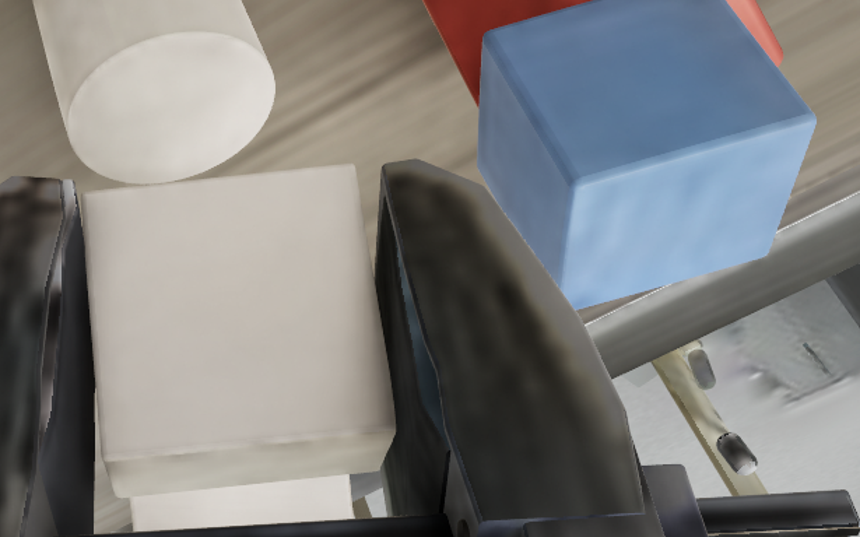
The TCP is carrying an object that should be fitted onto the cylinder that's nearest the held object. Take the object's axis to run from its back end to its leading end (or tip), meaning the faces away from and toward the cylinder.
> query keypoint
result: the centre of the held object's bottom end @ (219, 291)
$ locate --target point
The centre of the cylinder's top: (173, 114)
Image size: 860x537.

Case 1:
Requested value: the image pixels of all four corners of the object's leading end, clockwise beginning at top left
(78, 191), (356, 161), (316, 361), (123, 381)
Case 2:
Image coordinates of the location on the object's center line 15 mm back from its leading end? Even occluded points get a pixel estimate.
(232, 404)
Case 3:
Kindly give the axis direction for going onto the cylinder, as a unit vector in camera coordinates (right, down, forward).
[-0.23, -0.78, 0.58]
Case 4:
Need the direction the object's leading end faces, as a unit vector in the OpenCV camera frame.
[-0.09, -0.92, 0.37]
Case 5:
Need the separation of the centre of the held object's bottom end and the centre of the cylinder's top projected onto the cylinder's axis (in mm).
31.4
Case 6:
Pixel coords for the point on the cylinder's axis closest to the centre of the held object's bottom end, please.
(232, 286)
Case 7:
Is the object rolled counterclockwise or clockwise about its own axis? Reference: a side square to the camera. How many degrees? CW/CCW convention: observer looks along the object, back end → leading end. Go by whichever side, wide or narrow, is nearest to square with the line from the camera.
2° clockwise
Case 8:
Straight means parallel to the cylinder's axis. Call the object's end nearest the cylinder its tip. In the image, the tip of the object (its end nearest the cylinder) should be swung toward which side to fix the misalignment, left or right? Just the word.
left
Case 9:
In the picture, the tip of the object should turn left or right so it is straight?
left
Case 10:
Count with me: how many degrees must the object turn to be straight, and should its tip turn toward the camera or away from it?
13 degrees, away from the camera.
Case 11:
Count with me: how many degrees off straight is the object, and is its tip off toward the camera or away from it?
13 degrees, toward the camera.
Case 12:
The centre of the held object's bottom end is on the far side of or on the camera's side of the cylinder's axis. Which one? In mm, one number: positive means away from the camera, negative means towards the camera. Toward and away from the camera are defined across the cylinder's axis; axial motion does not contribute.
0.2
